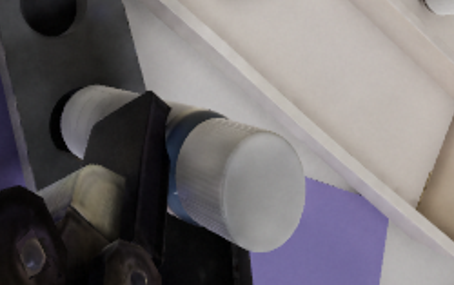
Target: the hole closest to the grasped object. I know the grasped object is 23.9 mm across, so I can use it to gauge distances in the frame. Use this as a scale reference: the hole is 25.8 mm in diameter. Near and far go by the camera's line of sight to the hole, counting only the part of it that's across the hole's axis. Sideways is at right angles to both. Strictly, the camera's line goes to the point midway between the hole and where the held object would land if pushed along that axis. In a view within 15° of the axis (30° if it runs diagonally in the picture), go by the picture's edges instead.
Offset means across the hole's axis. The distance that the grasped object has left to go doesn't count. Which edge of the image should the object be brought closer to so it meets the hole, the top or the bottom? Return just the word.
bottom
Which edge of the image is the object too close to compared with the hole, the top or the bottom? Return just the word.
top
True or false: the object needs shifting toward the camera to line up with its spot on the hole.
False
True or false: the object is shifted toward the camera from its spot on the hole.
True
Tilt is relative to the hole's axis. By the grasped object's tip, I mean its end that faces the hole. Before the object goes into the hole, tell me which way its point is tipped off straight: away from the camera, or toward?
Toward
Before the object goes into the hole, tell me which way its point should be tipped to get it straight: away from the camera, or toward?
Away
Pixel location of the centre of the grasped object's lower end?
[91, 120]
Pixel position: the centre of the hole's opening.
[84, 123]
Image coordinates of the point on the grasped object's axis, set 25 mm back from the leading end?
[127, 134]
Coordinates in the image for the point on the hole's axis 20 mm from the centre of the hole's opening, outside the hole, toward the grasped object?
[100, 132]
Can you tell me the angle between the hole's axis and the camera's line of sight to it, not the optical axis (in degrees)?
17 deg
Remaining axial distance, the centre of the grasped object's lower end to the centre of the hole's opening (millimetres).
13.3 mm
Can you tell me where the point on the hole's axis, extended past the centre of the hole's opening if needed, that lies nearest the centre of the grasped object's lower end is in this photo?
[94, 129]
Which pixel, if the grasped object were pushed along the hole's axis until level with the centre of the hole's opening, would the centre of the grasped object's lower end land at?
[81, 115]
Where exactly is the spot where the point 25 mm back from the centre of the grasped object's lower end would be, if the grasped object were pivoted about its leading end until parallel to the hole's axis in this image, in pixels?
[116, 132]
